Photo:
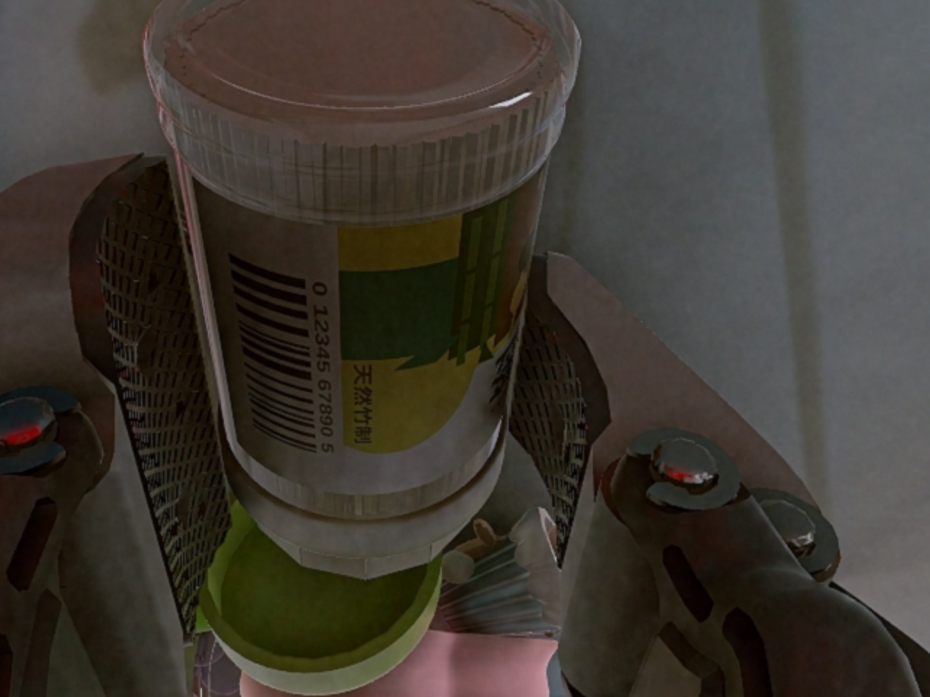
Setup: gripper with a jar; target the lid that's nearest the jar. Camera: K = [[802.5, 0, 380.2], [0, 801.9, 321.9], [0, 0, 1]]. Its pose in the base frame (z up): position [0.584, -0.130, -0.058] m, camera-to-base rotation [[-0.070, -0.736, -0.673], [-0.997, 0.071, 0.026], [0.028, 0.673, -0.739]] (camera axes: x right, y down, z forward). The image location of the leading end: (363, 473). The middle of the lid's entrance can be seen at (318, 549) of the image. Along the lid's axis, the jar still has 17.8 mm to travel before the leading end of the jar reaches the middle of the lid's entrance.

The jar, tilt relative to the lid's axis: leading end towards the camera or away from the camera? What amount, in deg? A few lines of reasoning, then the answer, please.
Leading end at (363, 473)
50 mm back along its center line: (362, 218)
If it were straight, that would be at (327, 216)
The difference has a component of 6.8 px towards the camera
At about 4.84 px/mm, that's 6.8 / 4.84 = 1.4 mm
Its tail end leans asin(1.4 / 50) = 2° that way, so its leading end points away from the camera
=> 2° away

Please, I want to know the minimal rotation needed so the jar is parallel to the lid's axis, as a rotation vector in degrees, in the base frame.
[0, 1, 5]

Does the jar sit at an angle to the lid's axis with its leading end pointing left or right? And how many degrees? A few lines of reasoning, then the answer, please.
Leading end at (363, 473)
50 mm back along its center line: (362, 218)
If it were straight, that would be at (327, 216)
The difference has a component of 34.0 px right
At about 8.4 px/mm, that's 34.0 / 8.4 = 4.0 mm
Its tail end leans asin(4.0 / 50) = 5° that way, so its leading end points left
=> 5° left

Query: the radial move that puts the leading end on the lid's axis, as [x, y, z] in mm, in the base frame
[0.0, 9.4, 2.2]

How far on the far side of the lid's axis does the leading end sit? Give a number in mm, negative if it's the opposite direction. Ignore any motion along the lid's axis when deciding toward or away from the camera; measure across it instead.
0.7

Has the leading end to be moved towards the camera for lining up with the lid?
yes

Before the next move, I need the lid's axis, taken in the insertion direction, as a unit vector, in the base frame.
[-1.00, 0.00, 0.00]

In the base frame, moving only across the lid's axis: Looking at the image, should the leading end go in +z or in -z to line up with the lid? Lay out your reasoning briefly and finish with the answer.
Move right ≈ -9.6 mm, along [0.00, -0.99, -0.16]
Move away from the camera ≈ -0.7 mm, along [0.00, 0.16, -0.99]
z: -9.6 × -0.16 + -0.7 × -0.99 = 2.2 mm
=> +z

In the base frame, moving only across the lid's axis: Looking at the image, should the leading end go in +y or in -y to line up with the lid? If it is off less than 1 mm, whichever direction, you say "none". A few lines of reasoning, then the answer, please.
Move right ≈ -9.6 mm, along [0.00, -0.99, -0.16]
Move away from the camera ≈ -0.7 mm, along [0.00, 0.16, -0.99]
y: -9.6 × -0.99 + -0.7 × 0.16 = 9.4 mm
=> +y
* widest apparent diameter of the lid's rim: 224 px
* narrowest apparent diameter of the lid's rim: 191 px
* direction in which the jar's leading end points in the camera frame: [-0.01, 0.73, 0.68]
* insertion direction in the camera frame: [0.07, 0.74, 0.67]
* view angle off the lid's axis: 33°
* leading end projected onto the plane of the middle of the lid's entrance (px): (371, 535)
